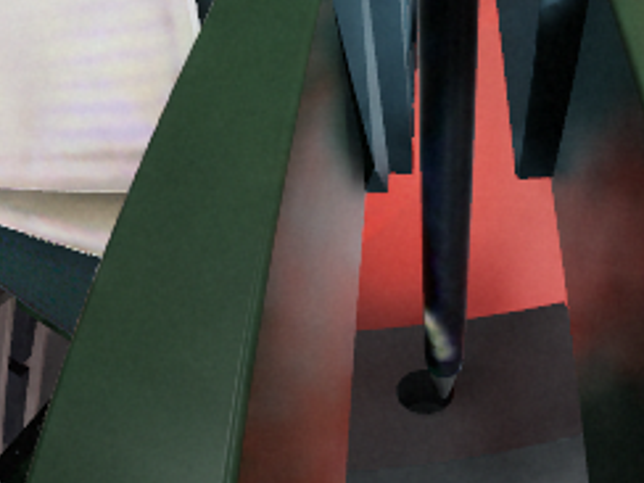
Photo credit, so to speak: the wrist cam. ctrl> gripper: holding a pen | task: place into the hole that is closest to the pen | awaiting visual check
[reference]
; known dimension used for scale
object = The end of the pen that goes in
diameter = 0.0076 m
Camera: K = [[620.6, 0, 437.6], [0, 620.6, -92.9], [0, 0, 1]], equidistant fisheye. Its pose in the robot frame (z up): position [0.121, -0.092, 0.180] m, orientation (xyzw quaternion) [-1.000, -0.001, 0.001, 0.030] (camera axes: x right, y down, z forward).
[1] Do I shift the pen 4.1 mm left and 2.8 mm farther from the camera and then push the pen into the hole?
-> Yes. It's already straight, so go ahead.

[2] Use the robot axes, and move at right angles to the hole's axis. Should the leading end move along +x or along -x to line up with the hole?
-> -x

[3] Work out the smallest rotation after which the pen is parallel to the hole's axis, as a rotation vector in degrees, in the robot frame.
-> [-1, 0, 0]

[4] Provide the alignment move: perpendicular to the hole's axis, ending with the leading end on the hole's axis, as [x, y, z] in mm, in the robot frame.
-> [-4.1, 0.8, -2.7]
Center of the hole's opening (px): (425, 391)
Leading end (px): (443, 395)
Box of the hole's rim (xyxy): [396, 369, 453, 414]
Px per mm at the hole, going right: 4.5
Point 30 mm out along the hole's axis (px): (423, 316)
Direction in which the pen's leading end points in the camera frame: [0.00, 0.97, 0.26]
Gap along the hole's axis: 2.7 mm
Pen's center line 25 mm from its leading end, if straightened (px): (444, 333)
